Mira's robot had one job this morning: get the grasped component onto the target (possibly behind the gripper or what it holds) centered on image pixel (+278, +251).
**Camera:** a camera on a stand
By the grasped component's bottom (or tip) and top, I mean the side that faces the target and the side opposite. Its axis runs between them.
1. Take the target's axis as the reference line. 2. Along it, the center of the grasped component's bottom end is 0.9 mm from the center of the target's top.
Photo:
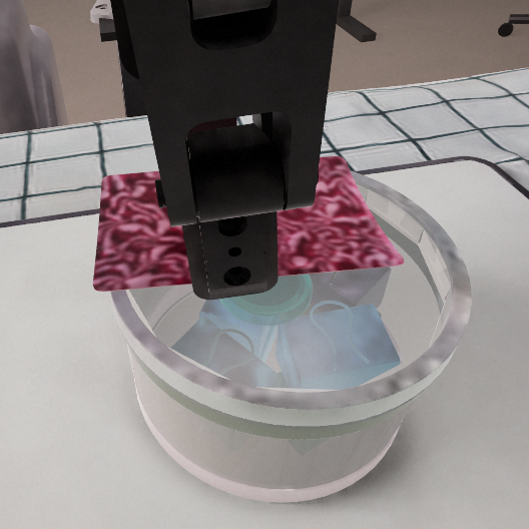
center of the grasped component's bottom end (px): [234, 222]
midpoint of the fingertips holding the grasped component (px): [218, 206]
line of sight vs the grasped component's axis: 50 degrees
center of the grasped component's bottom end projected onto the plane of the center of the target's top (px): [234, 224]

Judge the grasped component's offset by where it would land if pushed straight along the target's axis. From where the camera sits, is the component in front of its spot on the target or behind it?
behind

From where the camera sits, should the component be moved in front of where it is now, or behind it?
in front

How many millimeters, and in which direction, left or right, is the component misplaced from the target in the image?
14 mm, left

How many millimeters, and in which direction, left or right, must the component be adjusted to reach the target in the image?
14 mm, right
